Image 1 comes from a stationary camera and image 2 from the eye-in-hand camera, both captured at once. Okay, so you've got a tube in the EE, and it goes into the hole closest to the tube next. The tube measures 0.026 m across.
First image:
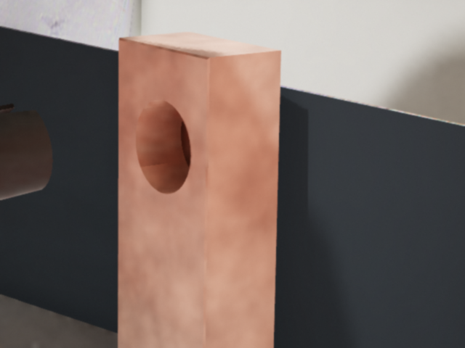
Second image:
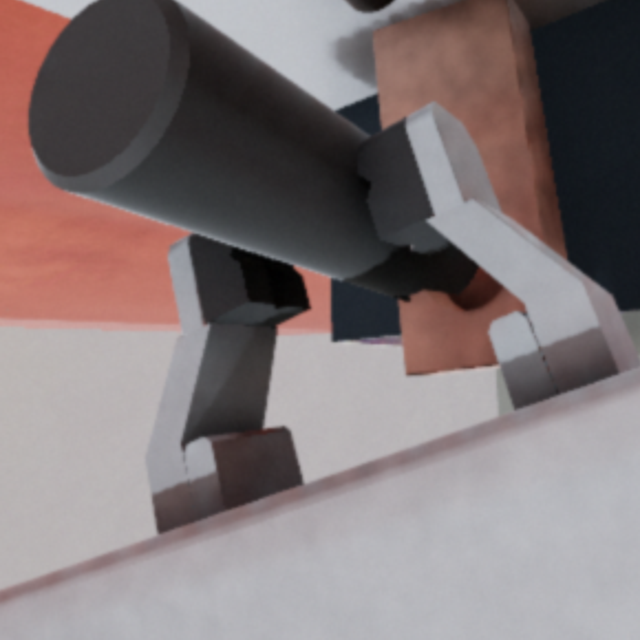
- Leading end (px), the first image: [27, 146]
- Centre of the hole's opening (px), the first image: [162, 147]
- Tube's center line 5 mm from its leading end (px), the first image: [12, 149]
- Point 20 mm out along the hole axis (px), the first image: [106, 154]
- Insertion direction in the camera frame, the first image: [0.79, -0.12, 0.60]
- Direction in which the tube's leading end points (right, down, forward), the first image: [0.77, -0.20, 0.60]
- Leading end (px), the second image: [429, 248]
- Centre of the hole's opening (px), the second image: [463, 261]
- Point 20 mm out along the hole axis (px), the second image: [435, 251]
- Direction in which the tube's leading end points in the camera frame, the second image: [0.46, 0.26, 0.85]
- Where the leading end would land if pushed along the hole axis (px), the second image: [489, 269]
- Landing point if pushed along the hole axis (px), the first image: [148, 130]
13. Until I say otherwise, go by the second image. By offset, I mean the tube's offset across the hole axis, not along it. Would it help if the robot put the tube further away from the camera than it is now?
Yes
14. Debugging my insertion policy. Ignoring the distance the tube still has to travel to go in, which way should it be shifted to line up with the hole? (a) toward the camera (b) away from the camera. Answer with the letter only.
b
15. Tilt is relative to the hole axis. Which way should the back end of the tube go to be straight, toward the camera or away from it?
Toward the camera, by 3.2°.
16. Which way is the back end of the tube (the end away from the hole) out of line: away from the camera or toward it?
Away from the camera
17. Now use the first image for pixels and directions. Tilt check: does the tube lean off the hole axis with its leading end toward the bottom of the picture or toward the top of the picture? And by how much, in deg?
4.5° up
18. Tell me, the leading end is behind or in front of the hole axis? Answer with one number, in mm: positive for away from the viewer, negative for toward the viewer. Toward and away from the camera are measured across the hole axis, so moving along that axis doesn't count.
6
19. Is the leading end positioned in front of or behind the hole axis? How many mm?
6 mm behind
